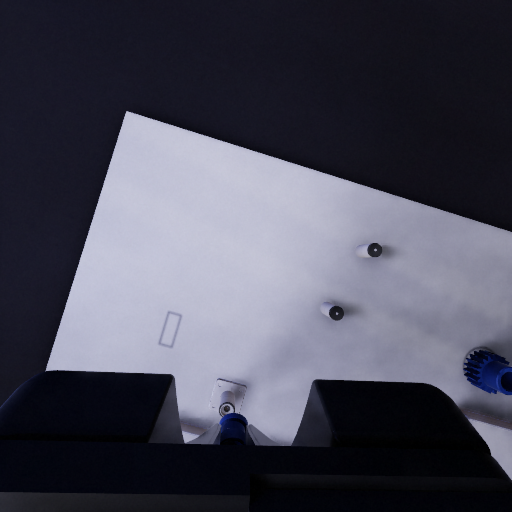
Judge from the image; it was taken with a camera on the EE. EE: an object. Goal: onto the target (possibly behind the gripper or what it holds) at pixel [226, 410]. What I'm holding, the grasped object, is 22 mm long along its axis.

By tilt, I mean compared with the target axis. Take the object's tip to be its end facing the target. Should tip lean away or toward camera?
away

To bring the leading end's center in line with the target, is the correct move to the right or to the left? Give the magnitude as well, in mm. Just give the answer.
left, 3.6 mm

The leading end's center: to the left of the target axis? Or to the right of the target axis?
right
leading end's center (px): [233, 424]
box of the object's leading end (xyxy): [218, 412, 248, 436]
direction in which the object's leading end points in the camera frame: [-0.04, -0.25, 0.97]
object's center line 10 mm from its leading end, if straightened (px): [233, 436]
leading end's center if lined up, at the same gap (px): [226, 423]
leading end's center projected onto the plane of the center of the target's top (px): [233, 411]
